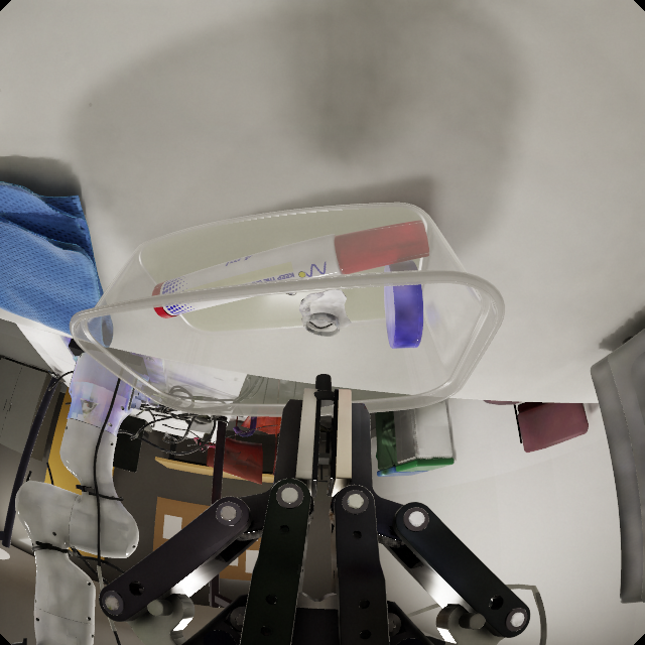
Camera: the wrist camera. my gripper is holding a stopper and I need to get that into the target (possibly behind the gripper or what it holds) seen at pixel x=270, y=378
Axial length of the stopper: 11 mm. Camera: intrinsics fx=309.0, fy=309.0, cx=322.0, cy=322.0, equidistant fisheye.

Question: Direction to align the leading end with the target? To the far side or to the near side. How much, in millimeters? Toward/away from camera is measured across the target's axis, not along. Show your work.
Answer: Leading end at (323, 376), target at (270, 378)
Gap along the axis ≈ 2.6 mm
Pushed straight in, it lands at (323, 369)
Its miss has a component of 11.4 px to the near side
Scale that way ≈ 1.02 px/mm
Offset = 11.4 / 1.02 = 11.2 mm
So: 11.2 mm to the far side
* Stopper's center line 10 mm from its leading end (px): (323, 400)
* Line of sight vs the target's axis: 67°
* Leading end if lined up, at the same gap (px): (270, 384)
